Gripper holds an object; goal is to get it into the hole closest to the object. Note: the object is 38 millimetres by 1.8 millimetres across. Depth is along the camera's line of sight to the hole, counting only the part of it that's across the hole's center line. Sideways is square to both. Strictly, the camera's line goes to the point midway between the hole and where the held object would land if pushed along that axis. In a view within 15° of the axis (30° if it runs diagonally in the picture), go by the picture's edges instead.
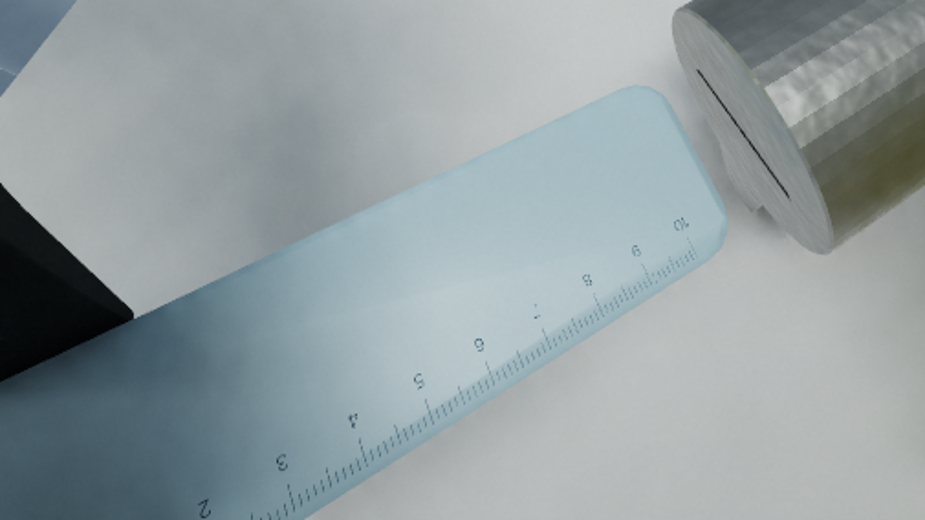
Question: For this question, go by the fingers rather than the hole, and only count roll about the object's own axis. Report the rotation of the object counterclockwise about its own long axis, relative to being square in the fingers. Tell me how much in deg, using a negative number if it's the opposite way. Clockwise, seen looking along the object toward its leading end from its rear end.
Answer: -18
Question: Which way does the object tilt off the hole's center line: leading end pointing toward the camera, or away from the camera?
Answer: Away
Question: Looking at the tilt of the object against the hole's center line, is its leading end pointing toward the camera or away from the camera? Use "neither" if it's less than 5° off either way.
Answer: Away
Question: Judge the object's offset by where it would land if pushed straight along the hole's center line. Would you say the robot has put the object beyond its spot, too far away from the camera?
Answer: No
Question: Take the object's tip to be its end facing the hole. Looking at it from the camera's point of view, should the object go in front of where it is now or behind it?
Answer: behind
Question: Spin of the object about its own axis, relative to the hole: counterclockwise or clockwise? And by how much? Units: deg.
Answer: Clockwise, 17°
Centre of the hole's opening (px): (740, 129)
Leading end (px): (696, 151)
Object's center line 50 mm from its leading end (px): (457, 283)
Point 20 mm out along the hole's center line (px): (666, 175)
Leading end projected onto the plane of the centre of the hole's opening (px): (748, 119)
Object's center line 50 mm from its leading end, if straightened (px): (470, 291)
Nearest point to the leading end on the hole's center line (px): (692, 158)
